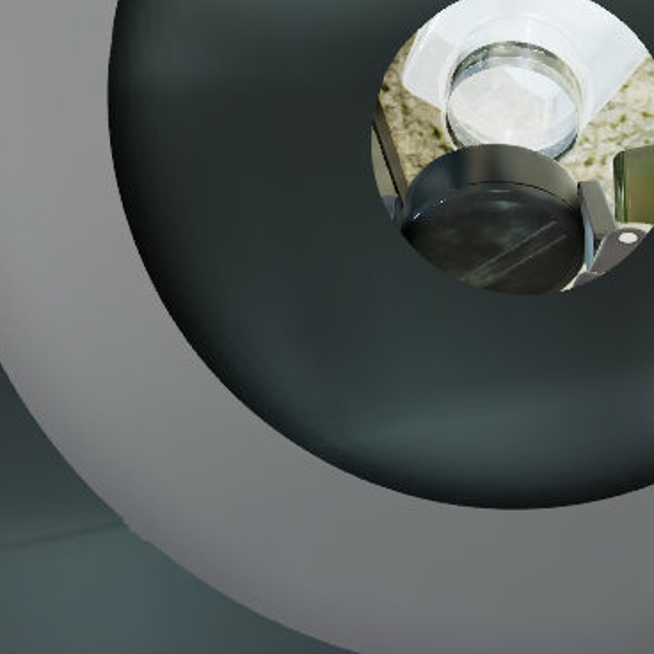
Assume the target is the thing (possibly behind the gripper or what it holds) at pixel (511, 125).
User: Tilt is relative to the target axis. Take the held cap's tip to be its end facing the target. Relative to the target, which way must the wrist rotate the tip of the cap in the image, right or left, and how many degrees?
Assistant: Right, 8 degrees
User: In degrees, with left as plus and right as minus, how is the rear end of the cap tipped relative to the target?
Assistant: -8°
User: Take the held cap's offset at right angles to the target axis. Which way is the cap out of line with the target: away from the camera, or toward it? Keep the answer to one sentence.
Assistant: It is out of line away from the camera.
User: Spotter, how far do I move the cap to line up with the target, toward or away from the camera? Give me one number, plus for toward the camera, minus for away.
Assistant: +7.1 mm
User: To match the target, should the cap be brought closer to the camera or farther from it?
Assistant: Closer
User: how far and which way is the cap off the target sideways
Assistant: 1.6 mm left
